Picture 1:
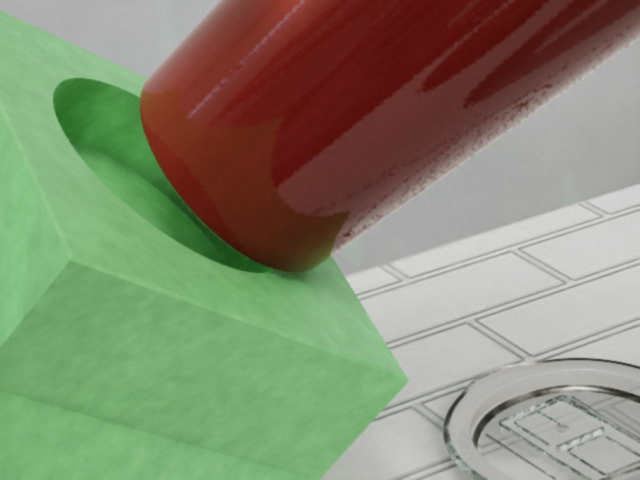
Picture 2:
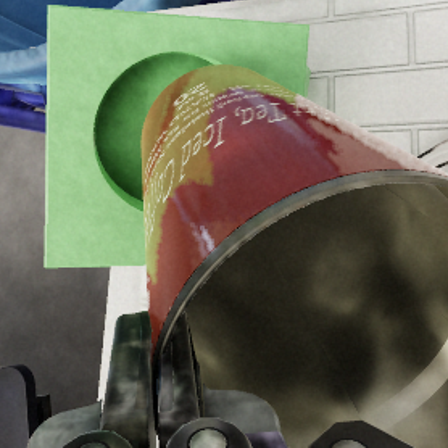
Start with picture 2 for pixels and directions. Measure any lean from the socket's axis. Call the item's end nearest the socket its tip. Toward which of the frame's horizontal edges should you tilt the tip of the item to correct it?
Toward the bottom edge

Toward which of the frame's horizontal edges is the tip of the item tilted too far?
Toward the top edge

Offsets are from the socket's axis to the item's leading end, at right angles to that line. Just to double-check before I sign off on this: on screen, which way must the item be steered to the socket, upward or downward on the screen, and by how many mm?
Upward, 0.9 mm

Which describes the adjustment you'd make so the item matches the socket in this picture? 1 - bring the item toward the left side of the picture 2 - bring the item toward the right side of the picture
1

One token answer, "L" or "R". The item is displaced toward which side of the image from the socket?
R
